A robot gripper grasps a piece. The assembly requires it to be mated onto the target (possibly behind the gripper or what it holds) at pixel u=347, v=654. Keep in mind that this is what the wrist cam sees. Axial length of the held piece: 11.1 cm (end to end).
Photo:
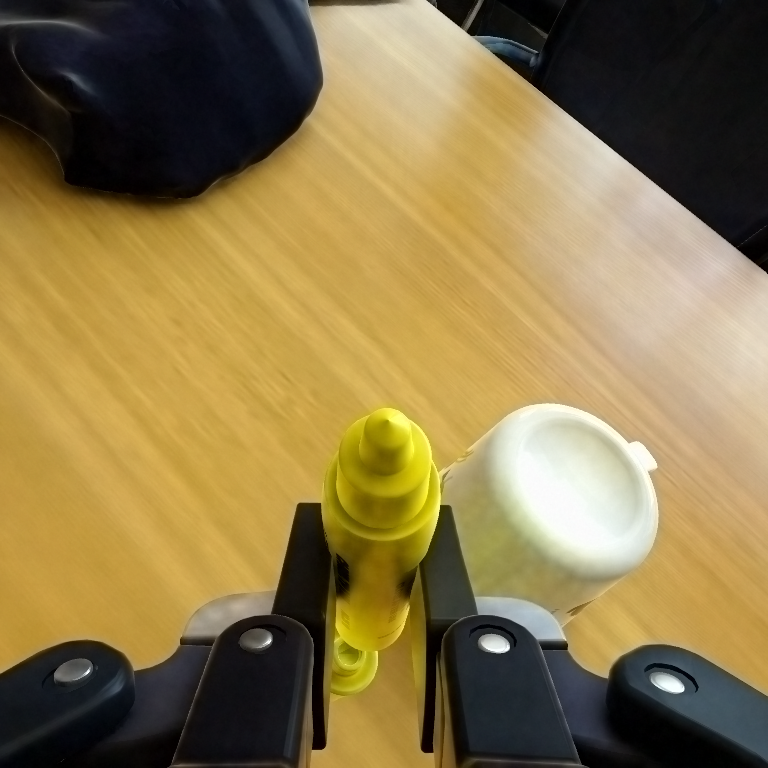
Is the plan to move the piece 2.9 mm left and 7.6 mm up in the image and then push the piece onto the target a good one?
No. That move goes the wrong way. Swing the piece's rear end 15 deg right and 5 deg up in the image, pivoting on its leading end. Move the piece 2.9 mm left and 7.6 mm down in the image. Then slide it straight on.
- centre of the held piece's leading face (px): [369, 614]
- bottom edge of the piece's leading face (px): [369, 652]
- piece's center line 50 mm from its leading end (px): [374, 563]
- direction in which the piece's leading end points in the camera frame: [-0.04, 0.50, 0.87]
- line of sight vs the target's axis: 18 deg

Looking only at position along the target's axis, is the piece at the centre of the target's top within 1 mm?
no
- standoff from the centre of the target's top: 10.4 mm
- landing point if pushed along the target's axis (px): [359, 624]
